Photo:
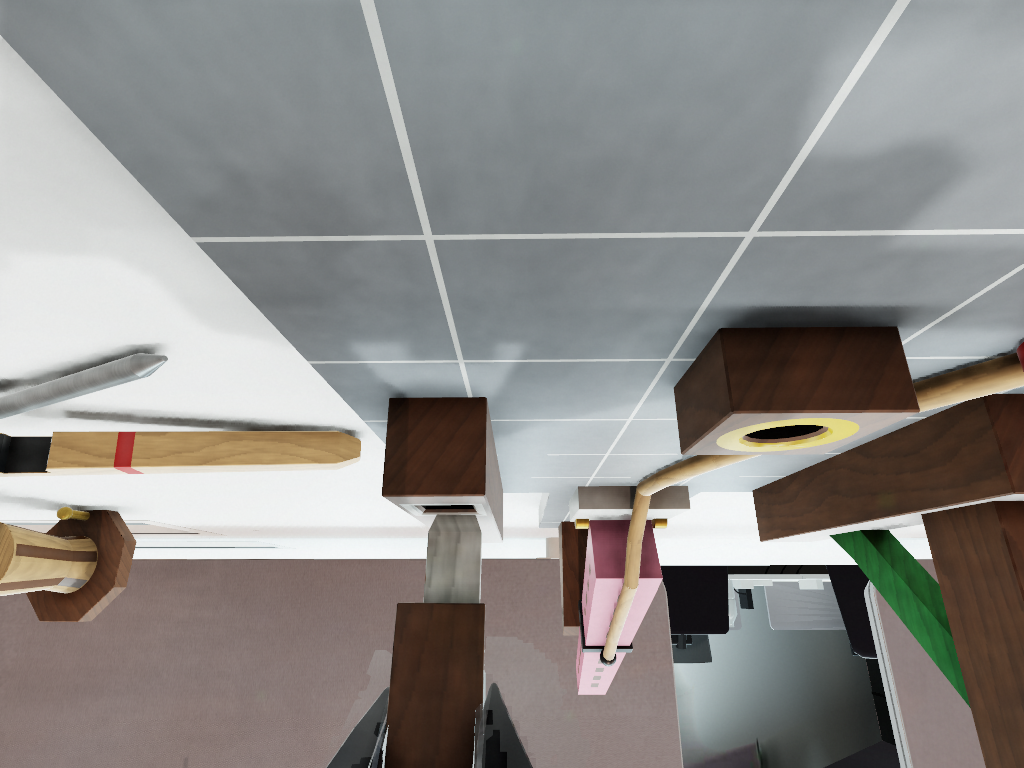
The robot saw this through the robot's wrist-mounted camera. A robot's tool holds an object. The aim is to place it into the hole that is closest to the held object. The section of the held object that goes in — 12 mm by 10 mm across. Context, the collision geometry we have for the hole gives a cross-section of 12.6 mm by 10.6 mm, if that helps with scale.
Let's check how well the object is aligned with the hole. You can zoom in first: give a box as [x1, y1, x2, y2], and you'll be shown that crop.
[330, 420, 650, 740]
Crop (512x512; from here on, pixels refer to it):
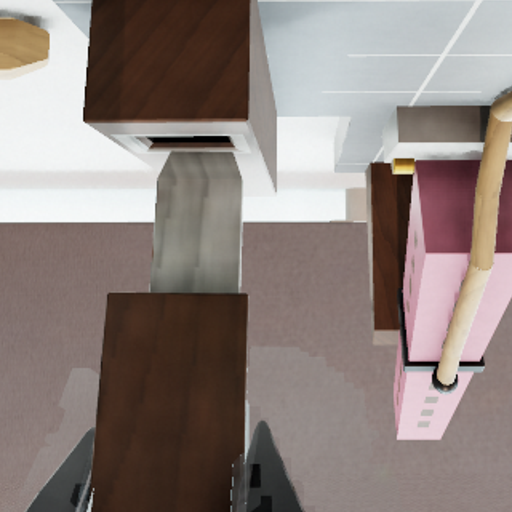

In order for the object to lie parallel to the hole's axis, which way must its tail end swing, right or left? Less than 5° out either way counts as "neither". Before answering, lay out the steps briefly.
Leading end at (203, 159)
30 mm back along its center line: (190, 436)
If it were straight, that would be at (195, 433)
The difference has a component of 5.0 px left
At about 9.07 px/mm, that's 5.0 / 9.07 = 0.6 mm
Its tail end leans asin(0.6 / 30) = 1° that way, so its leading end points right
=> neither

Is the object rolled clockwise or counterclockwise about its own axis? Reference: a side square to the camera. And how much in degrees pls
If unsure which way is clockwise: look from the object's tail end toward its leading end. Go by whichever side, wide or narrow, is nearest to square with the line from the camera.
3° counterclockwise

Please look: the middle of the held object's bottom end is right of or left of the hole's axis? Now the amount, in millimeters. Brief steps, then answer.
Leading end at (203, 159), hole at (185, 144)
Gap along the axis ≈ 2.1 mm
Pushed straight in, it lands at (204, 142)
Its miss has a component of 18.2 px right
Scale that way ≈ 7.99 px/mm
Offset = 18.2 / 7.99 = 2.3 mm
=> 2.3 mm right

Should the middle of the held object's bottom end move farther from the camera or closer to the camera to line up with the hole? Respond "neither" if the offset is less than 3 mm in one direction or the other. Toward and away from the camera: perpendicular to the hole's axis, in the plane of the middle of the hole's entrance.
neither
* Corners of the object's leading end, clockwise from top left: (165, 150), (237, 151), (238, 168), (172, 167)
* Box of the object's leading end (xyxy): [165, 150, 238, 168]
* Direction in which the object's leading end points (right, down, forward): [0.01, -0.90, 0.43]
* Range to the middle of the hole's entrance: 11.5 cm
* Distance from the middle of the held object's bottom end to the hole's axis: 2.9 mm
